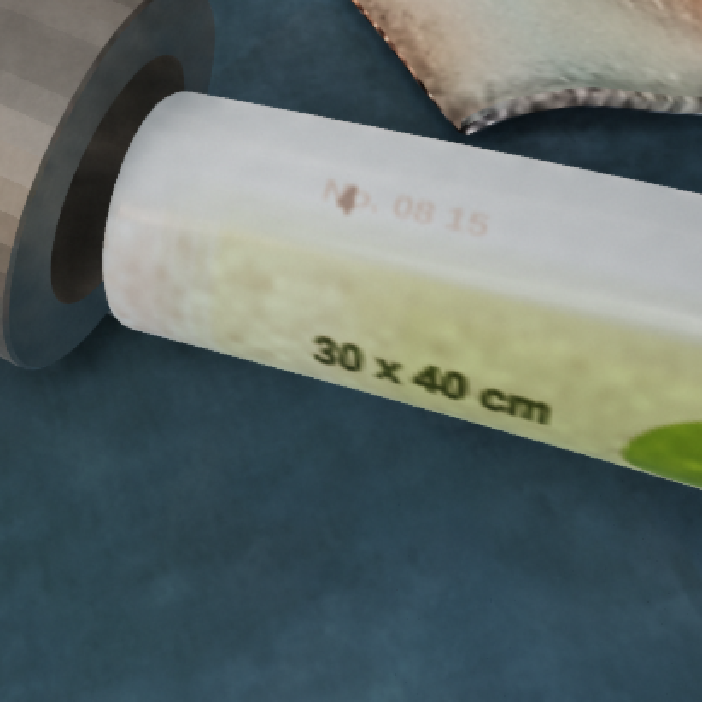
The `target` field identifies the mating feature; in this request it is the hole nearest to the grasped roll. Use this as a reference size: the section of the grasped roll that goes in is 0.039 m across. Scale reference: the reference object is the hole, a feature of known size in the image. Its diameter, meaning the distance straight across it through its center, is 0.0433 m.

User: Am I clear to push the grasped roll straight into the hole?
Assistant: No. Tilt the grasped roll's back end 9.7° down in the image and 4.3° away from the camera, pivoting on its leading end. Shift the grasped roll 2 mm up in the image. Then guide it straight in.
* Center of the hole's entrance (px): (121, 181)
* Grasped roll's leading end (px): (151, 208)
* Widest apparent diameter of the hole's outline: 271 px
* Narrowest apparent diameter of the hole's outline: 83 px
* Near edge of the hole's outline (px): (79, 161)
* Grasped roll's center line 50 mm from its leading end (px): (466, 286)
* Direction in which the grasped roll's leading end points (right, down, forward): [-0.92, -0.23, 0.33]
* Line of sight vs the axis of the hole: 72.1°
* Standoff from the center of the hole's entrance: 6 mm
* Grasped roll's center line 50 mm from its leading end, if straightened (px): (448, 342)
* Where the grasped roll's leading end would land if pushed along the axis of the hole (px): (115, 192)
